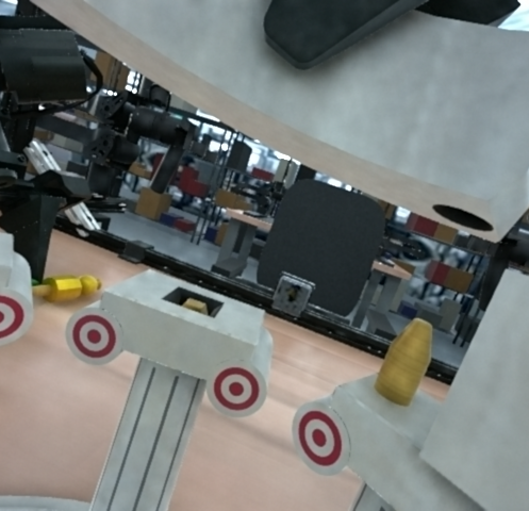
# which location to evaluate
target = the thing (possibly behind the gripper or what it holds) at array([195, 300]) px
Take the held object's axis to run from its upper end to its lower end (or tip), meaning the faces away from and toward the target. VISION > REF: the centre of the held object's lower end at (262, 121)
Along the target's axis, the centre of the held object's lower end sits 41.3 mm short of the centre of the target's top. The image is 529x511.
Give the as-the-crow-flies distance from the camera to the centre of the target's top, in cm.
8.0 cm

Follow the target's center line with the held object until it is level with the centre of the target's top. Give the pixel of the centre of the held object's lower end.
(203, 302)

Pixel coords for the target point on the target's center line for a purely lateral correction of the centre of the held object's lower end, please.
(254, 117)

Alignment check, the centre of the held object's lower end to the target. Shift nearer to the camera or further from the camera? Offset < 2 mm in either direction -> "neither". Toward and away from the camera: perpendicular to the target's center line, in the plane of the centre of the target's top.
neither

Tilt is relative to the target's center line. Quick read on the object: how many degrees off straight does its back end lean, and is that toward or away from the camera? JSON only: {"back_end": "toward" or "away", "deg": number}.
{"back_end": "away", "deg": 4}
